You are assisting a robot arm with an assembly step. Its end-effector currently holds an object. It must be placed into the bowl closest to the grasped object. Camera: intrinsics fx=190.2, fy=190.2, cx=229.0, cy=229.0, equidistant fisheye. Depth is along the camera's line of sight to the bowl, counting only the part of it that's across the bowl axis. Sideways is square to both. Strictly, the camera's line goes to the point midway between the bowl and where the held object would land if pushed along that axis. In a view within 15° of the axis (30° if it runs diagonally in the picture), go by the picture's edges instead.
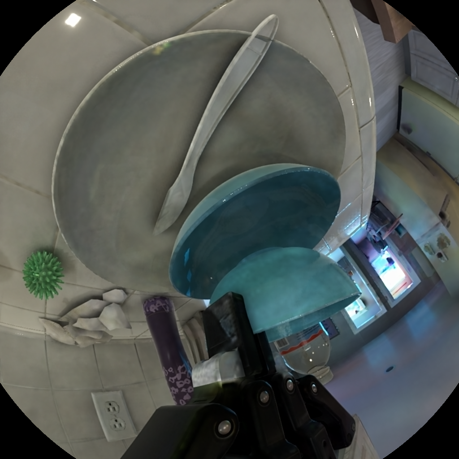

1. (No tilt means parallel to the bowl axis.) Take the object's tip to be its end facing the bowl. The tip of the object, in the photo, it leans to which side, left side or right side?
right
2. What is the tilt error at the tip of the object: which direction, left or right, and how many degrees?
Right, 8.8°
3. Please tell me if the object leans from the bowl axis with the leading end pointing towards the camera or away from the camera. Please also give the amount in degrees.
Away, 7.1°
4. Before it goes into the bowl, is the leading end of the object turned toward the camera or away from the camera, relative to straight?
away
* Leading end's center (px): [262, 264]
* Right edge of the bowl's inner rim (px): [338, 204]
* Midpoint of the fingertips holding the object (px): [226, 304]
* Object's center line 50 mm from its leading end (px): [285, 328]
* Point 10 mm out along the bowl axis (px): [273, 262]
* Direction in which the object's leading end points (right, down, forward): [-0.22, -0.73, 0.65]
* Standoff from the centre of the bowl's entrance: 7.1 mm
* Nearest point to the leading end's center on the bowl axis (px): [271, 259]
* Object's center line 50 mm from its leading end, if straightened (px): [297, 323]
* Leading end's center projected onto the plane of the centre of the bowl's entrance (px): [258, 256]
